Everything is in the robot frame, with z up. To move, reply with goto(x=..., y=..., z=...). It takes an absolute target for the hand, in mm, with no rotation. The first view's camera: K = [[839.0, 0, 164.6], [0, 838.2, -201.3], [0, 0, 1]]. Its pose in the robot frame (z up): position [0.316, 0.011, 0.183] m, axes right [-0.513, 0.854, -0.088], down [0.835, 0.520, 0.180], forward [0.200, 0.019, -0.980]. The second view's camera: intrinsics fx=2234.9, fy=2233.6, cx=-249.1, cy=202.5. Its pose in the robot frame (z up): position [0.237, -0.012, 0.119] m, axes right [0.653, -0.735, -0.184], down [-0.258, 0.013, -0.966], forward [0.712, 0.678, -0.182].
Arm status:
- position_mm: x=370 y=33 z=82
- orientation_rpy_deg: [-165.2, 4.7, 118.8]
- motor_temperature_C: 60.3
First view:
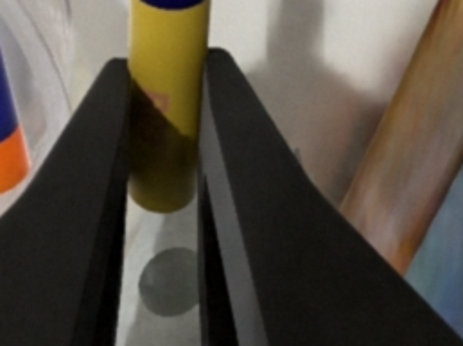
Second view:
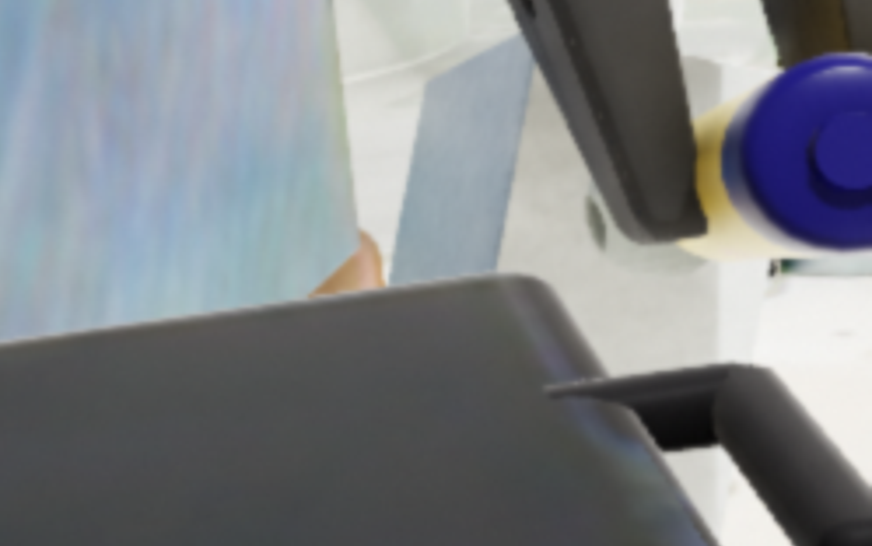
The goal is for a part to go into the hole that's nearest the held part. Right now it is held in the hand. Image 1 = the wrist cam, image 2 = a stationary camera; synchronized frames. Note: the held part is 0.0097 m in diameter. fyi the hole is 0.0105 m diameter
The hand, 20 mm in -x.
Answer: goto(x=350, y=33, z=82)
